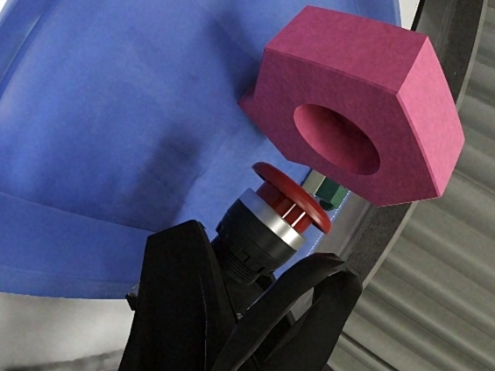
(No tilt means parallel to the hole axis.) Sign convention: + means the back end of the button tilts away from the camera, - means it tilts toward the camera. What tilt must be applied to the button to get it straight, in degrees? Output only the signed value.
-9

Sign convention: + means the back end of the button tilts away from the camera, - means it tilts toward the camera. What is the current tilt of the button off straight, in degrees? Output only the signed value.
+9

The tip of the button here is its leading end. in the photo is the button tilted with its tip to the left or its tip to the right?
right
